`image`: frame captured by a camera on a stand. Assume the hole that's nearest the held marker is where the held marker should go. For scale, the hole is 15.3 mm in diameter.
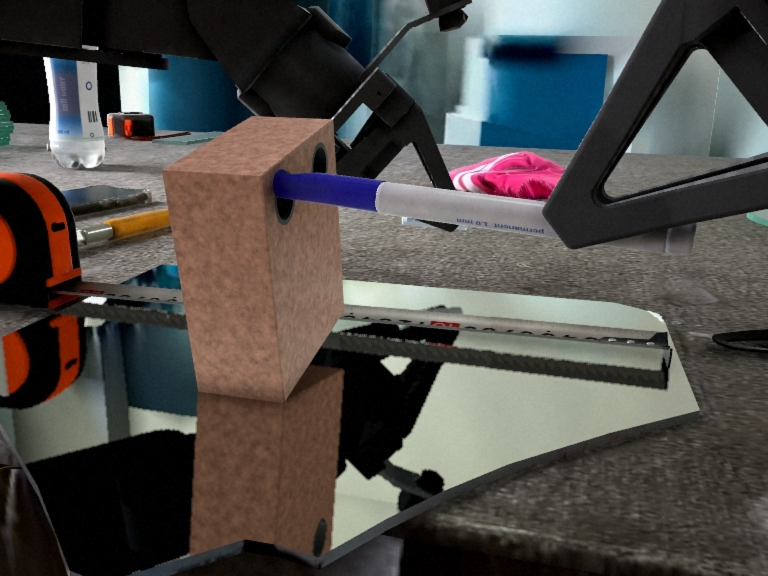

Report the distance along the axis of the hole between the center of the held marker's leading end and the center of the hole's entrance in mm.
0.9 mm
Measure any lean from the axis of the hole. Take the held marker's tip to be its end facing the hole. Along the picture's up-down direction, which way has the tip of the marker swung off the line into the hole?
Upward
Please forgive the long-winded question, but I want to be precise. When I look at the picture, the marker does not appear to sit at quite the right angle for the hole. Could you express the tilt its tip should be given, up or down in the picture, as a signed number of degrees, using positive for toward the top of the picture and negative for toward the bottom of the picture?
-3°
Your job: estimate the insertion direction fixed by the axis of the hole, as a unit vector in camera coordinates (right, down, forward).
[-0.97, -0.09, 0.24]
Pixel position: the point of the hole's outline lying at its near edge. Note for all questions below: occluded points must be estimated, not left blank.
(276, 197)
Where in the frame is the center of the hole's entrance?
(285, 198)
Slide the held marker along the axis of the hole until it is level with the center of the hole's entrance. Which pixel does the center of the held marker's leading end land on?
(278, 182)
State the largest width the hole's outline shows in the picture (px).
44 px
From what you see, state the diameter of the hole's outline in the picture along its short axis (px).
16 px
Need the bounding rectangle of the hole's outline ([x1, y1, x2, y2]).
[276, 176, 293, 220]
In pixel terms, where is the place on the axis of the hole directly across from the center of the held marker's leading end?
(287, 198)
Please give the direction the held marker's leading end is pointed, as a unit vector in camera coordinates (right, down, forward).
[-0.91, -0.16, 0.37]
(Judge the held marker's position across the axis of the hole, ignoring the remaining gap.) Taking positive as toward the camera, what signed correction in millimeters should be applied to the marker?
-7.4 mm
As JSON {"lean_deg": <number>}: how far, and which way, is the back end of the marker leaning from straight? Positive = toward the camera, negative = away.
{"lean_deg": 8}
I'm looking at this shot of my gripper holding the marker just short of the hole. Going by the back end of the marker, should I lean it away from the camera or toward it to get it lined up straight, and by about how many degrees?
Away from the camera, 8°
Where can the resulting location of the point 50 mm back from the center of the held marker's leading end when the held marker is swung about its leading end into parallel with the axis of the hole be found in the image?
(423, 191)
